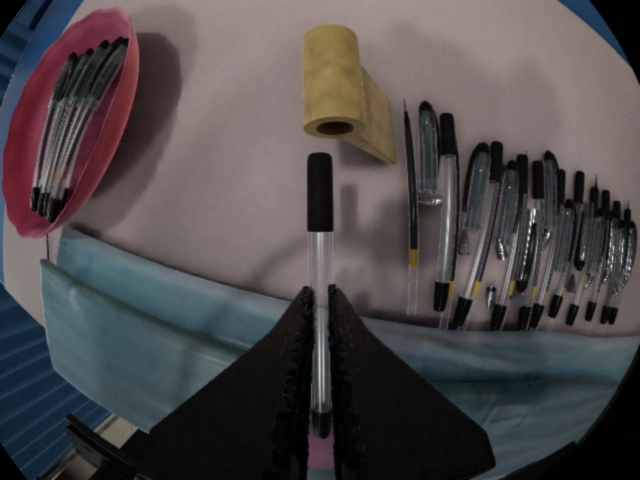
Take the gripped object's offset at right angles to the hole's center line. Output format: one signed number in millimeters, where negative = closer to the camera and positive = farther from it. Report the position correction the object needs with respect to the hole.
-2
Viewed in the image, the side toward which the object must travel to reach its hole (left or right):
Right
